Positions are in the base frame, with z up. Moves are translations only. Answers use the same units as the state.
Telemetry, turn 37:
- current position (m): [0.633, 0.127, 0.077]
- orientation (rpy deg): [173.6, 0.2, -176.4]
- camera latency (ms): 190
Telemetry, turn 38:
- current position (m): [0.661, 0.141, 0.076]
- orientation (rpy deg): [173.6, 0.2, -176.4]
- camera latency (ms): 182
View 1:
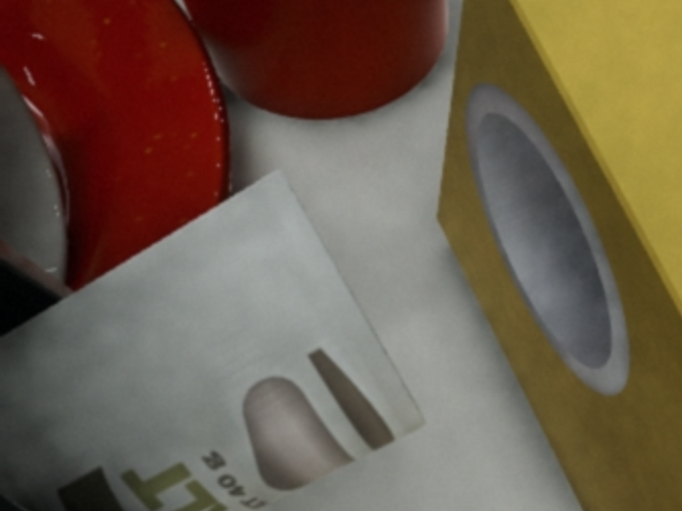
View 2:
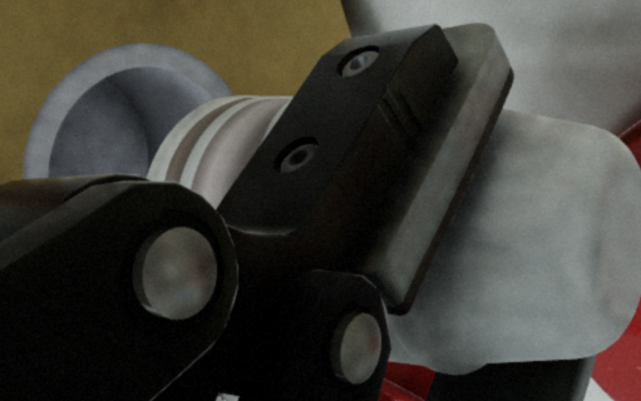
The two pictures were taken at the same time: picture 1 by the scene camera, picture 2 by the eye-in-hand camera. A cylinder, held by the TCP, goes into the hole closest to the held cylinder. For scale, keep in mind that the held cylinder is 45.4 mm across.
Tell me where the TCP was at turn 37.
[0.633, 0.127, 0.077]
